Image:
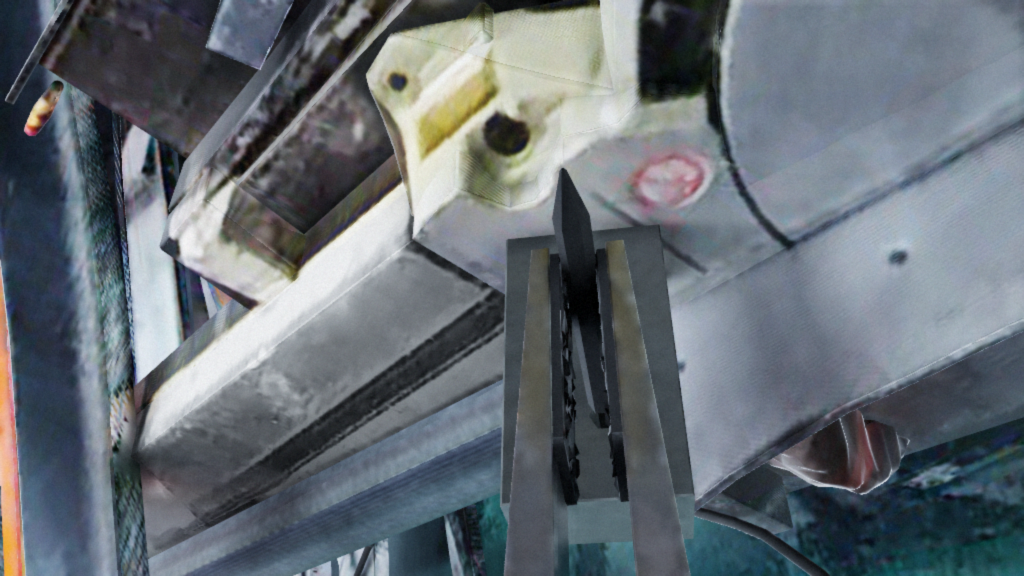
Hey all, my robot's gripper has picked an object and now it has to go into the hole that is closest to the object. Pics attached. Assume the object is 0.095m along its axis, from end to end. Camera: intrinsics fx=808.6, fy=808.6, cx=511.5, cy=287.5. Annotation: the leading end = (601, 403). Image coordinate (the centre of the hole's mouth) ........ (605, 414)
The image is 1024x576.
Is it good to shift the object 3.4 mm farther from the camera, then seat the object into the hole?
Yes. It's already straight, so go ahead.

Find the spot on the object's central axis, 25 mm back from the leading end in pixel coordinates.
(594, 358)

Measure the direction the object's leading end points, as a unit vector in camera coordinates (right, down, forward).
[0.17, 0.58, 0.79]

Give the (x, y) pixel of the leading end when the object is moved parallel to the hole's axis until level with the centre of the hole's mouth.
(605, 424)

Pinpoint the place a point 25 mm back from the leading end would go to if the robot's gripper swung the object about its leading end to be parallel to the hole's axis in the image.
(594, 356)

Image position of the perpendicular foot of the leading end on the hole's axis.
(602, 392)

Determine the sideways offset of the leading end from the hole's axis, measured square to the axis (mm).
3.4
